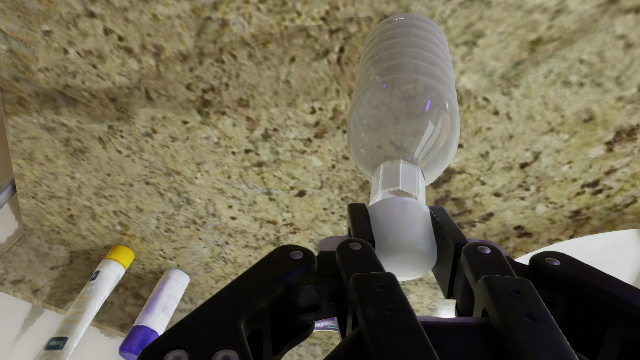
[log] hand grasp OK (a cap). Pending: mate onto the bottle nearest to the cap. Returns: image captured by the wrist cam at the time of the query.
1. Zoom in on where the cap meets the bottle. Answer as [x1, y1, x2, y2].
[330, 150, 480, 300]
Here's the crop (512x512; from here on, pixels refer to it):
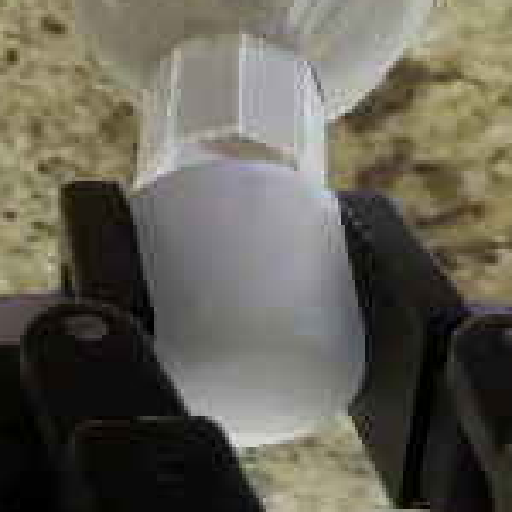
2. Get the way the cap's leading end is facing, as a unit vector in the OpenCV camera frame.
[0.01, -0.73, 0.69]
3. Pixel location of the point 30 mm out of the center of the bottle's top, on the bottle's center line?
[217, 389]
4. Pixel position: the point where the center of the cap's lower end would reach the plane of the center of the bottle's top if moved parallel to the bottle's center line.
[225, 206]
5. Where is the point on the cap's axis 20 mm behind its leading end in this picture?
[244, 375]
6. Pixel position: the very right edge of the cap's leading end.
[343, 228]
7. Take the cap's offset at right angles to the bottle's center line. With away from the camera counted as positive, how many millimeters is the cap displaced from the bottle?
1.9 mm
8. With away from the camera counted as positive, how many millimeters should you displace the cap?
-1.9 mm
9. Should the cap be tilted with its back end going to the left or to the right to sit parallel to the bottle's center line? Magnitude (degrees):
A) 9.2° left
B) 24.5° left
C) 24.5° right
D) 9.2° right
A
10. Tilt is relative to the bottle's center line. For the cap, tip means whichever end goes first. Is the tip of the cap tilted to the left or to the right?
The tip is tilted to the left.
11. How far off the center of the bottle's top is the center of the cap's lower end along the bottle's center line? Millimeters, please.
4.8 mm
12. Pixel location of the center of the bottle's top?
[228, 195]
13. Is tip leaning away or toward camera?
toward
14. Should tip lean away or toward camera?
away
